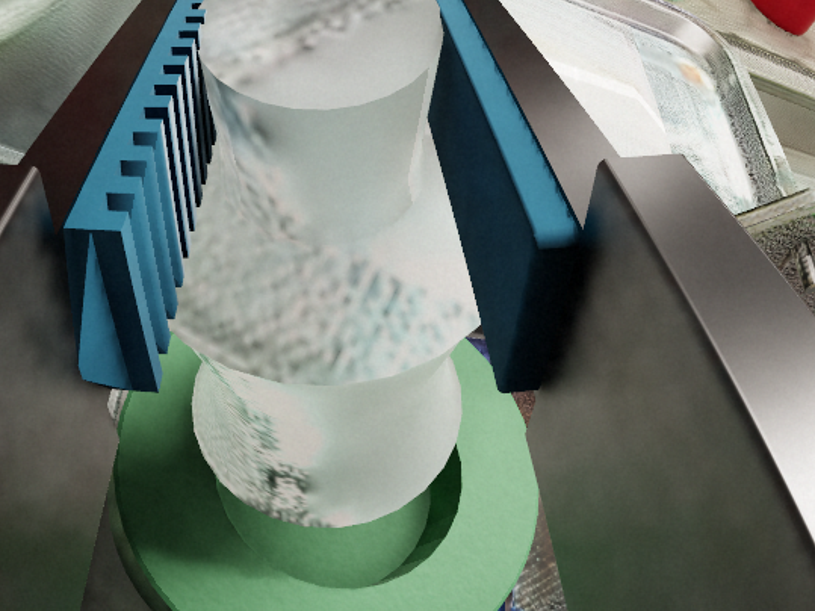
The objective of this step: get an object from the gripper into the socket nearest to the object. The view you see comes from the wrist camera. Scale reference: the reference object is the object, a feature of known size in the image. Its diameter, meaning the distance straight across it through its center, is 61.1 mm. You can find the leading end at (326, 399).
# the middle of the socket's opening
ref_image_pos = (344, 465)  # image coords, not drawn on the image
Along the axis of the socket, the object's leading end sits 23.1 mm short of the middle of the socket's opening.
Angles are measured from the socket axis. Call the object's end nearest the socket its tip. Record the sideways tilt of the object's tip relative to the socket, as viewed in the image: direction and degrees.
Right, 18°

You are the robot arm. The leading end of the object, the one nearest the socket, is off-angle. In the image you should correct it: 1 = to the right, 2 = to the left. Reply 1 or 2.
2

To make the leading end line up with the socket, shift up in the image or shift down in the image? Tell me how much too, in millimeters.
9 mm down

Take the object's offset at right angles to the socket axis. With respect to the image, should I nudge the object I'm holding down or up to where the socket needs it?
down

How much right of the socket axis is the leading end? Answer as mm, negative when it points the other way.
-12

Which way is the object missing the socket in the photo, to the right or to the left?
It's missing it to the left.
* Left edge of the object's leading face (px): (192, 396)
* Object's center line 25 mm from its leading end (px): (325, 356)
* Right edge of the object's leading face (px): (461, 393)
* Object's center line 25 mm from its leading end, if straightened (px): (364, 358)
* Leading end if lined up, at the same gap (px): (376, 441)
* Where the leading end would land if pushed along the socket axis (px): (299, 428)
